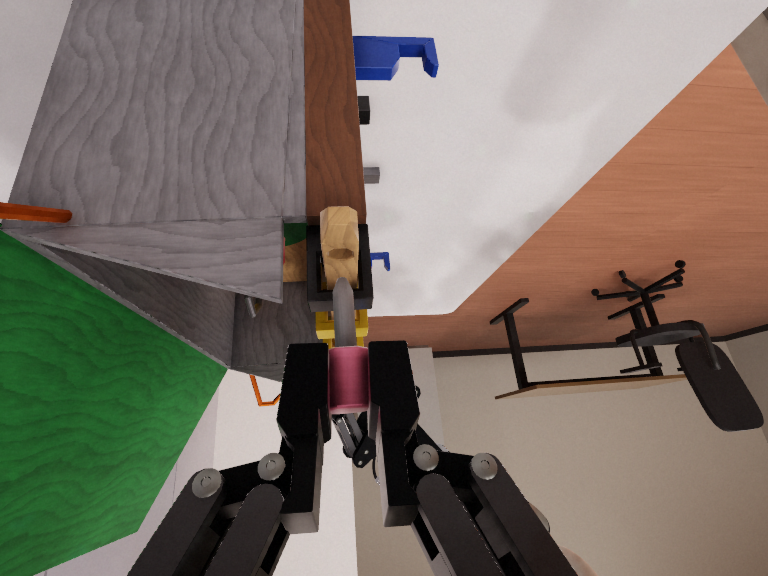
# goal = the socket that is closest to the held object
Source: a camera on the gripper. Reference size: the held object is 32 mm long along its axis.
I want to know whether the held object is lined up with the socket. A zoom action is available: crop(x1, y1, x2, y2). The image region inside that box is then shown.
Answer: crop(220, 220, 410, 410)
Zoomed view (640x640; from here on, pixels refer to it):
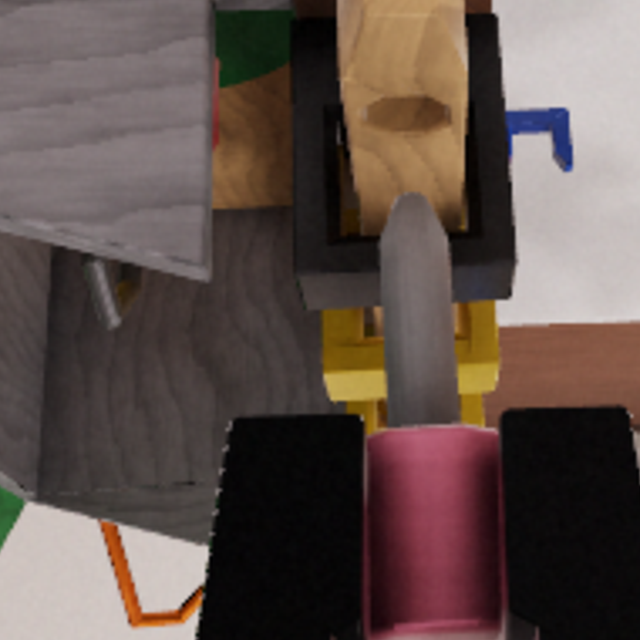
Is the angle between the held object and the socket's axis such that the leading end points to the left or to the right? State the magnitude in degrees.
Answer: 0 degrees
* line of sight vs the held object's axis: 66 degrees
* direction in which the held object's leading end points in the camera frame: [-0.09, -0.92, 0.38]
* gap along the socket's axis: 5.4 mm
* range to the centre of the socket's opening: 9.7 cm
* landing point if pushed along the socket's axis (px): [407, 131]
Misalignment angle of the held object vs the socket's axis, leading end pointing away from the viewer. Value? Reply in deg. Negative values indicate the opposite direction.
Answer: 1
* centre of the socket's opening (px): [406, 117]
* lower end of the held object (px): [410, 195]
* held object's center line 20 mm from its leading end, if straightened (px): [423, 462]
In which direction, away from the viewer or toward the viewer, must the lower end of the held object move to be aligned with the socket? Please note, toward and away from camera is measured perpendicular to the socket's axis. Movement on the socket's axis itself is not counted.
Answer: toward
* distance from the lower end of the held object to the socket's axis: 2.4 mm
